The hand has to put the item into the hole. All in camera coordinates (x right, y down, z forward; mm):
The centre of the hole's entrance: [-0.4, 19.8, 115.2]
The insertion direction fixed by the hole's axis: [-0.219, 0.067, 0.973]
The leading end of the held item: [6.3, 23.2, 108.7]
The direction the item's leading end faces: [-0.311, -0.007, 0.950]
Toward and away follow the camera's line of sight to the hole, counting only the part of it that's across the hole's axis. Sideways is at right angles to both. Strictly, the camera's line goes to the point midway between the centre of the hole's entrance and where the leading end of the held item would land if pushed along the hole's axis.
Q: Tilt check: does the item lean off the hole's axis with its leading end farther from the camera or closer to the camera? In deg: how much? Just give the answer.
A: 7° closer

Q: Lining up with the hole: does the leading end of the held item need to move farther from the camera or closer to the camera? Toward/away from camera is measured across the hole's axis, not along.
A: Closer

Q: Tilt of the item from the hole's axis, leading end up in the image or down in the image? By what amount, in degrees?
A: 1° up

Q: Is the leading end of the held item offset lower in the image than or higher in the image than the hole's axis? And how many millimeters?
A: 1.2 mm lower
